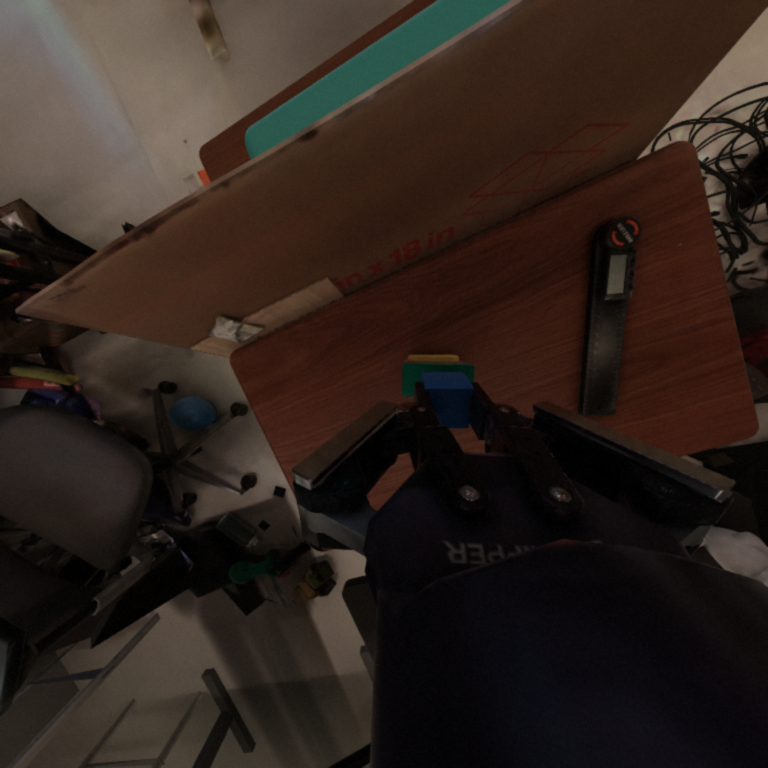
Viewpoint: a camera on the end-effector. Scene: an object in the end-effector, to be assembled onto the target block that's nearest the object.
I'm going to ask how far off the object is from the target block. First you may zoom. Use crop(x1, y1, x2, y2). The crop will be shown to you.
crop(370, 330, 500, 460)
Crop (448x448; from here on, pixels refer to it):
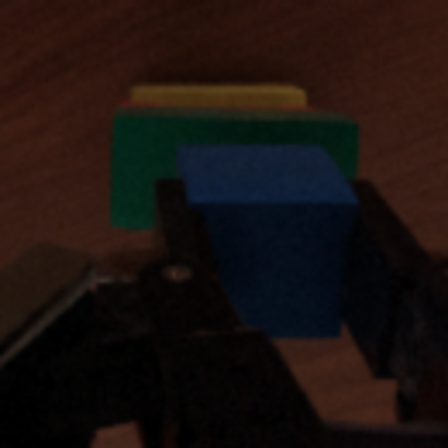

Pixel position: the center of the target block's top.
(231, 176)

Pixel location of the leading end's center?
(243, 207)

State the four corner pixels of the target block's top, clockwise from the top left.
(111, 115), (362, 120), (353, 239), (109, 229)

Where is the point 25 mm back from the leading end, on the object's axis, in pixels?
(266, 263)

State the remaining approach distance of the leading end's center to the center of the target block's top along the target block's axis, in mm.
Hard to tell from nearly end-on: probably 21 to 43 mm. A look from the side would settle it.

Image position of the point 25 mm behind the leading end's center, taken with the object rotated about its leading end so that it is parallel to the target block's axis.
(257, 233)

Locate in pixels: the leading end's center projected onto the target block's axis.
(242, 197)

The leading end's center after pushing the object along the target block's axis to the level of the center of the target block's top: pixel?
(232, 185)

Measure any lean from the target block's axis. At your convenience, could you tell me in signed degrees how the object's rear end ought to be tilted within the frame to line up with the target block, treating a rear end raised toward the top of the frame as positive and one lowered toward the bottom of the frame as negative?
+14°

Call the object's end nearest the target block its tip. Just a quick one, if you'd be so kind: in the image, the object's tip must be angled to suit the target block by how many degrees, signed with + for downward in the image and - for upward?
+14°

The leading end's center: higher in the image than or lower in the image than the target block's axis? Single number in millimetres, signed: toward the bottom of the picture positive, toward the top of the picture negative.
+2.1

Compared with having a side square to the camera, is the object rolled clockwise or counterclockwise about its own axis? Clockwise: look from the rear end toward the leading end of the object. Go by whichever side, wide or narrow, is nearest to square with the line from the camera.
Clockwise
